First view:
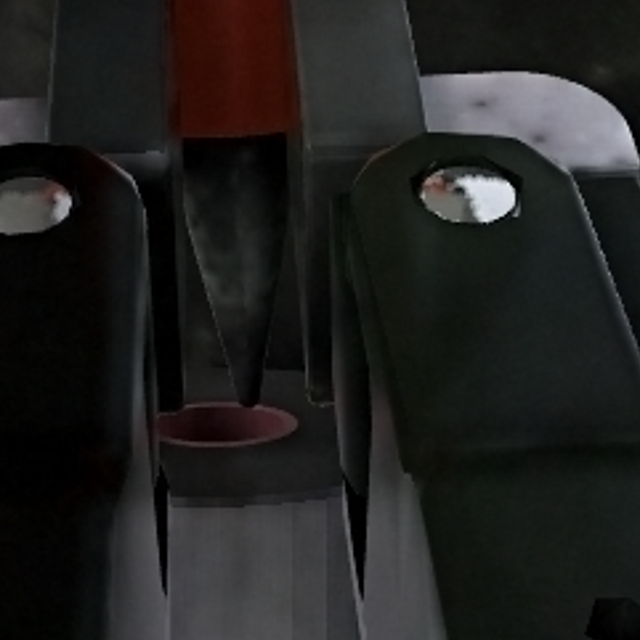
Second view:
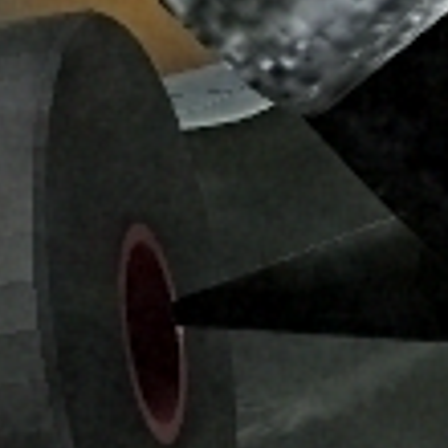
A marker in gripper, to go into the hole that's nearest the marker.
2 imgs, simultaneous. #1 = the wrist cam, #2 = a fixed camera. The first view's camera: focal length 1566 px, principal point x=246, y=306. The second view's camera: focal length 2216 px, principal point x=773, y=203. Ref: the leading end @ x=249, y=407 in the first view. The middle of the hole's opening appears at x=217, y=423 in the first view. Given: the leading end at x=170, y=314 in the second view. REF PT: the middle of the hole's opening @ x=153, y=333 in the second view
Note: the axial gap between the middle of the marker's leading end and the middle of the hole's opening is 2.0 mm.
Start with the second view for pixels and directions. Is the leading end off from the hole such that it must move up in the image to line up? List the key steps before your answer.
Leading end at x=170, y=314, hole at x=153, y=333
Gap along the axis ≈ 2.0 mm
Pushed straight in, it lands at x=136, y=319
Its miss has a component of 16.2 px up in the image
Scale that way ≈ 17.07 px/mm
Offset = 16.2 / 17.07 = 0.9 mm
Answer: no
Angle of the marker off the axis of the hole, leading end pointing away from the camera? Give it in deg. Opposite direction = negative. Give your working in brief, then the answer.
If it were straight, the marker would be seen about 76° from end-on
It's seen about 79° from end-on
Its tail end leans 79 - 76 = 3° away from the camera, so its leading end points towards the camera
Answer: -3
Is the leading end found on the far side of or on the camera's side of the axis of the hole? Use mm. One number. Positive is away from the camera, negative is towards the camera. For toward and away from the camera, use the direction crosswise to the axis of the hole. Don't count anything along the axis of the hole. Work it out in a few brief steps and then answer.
The second view: leading end at x=170, y=314, hole at x=153, y=333
The first view: leading end at x=249, y=407, hole at x=217, y=423
Let g be the gap along the axis, d the offset away from the second view's camera, and s the offset downward in the second view
s ≈ -0.9 mm
In the second view it looks 1.1 mm out along the axis: 0.97 g + 0.25 d = 1.1
In the first view it looks 2.6 mm across the axis (right is positive): -0.9 d + 0.44 s = 2.6
Solving: g = 2.0 mm, d = -3.3 mm
Answer: -3.3
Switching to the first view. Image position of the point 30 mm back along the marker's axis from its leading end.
x=226, y=29
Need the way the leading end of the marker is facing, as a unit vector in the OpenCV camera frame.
[0.06, 0.98, 0.19]
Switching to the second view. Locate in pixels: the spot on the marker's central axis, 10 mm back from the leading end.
x=343, y=287
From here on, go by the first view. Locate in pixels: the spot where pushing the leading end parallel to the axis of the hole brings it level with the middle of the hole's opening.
x=249, y=430
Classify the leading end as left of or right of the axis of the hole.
right
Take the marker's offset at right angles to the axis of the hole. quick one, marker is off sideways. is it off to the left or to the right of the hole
to the right
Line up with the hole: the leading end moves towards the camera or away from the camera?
away
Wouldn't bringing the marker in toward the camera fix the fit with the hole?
No
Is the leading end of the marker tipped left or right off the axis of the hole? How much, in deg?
right, 3°
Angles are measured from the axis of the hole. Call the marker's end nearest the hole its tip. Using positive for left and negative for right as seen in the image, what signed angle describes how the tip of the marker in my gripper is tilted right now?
-3°
